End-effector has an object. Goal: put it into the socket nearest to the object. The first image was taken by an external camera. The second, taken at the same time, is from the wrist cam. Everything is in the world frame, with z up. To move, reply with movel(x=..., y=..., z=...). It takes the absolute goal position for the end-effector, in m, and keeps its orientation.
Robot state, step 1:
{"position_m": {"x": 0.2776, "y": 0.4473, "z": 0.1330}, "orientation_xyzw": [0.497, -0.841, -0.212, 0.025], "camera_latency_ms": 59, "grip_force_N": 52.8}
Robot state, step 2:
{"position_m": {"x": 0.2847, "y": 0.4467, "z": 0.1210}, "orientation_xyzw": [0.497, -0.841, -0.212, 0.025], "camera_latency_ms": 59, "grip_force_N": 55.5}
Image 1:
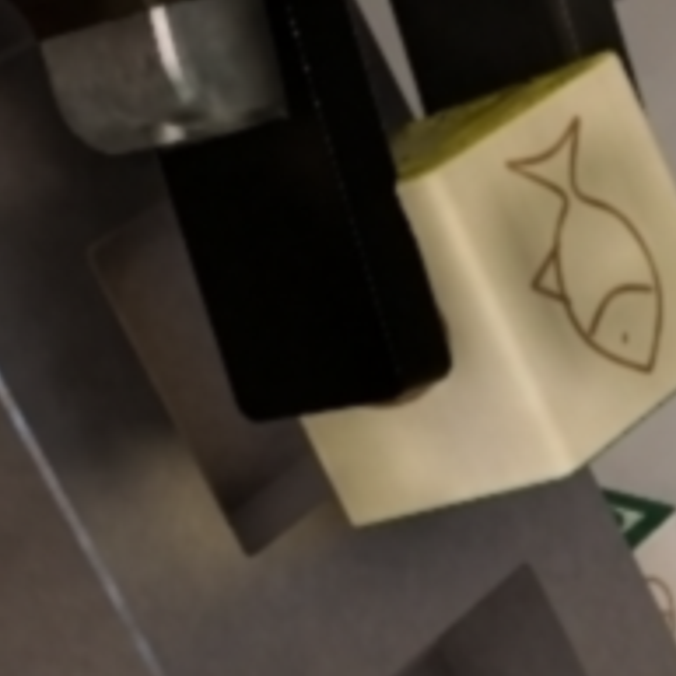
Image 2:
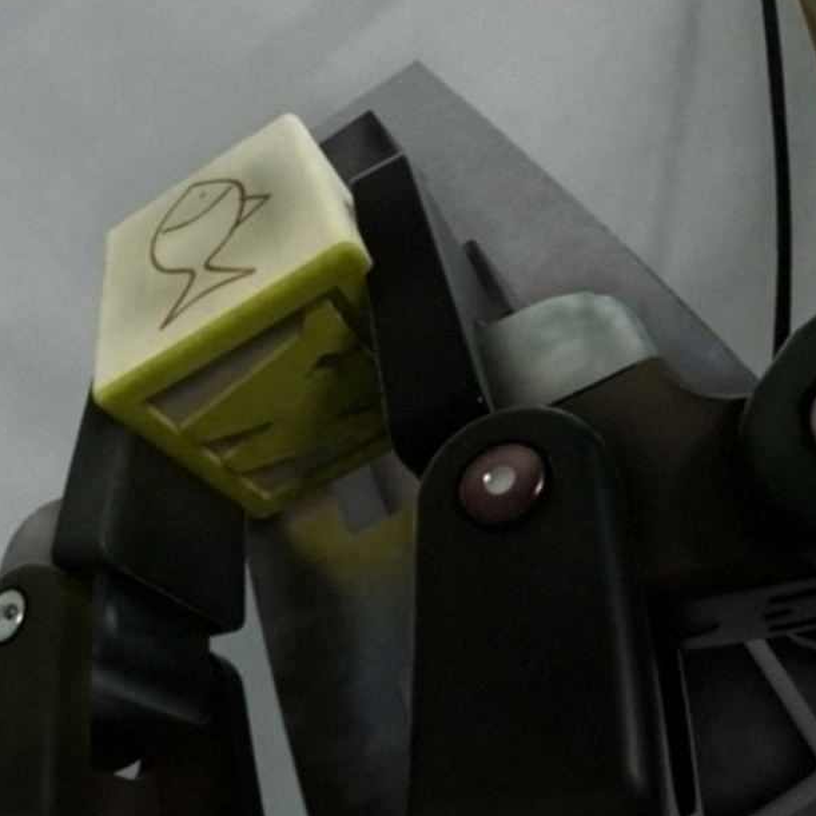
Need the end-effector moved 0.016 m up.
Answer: movel(x=0.2847, y=0.4467, z=0.1370)
